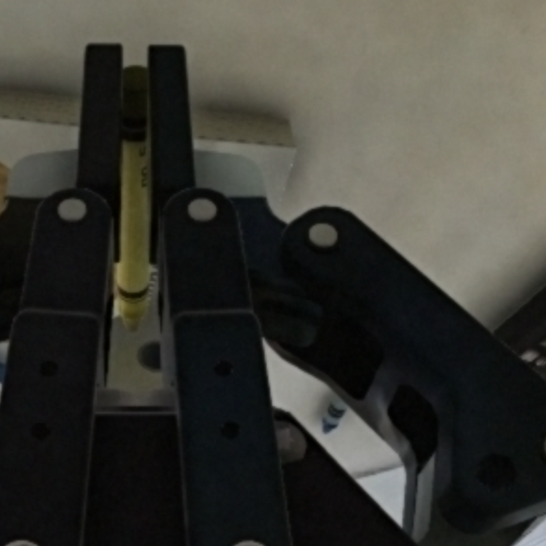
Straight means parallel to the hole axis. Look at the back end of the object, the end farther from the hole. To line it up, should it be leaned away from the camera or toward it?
Away
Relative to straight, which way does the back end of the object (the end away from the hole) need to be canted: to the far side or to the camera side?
Far side
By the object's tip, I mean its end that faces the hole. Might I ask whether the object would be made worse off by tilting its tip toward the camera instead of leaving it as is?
No
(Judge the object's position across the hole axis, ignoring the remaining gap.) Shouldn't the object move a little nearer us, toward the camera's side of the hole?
Yes
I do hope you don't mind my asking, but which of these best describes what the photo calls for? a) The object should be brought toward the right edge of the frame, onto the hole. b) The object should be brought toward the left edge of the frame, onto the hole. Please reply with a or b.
a
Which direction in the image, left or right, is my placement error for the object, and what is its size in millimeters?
Left, 7.0 mm
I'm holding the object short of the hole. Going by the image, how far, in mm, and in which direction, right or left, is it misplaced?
7.0 mm, left
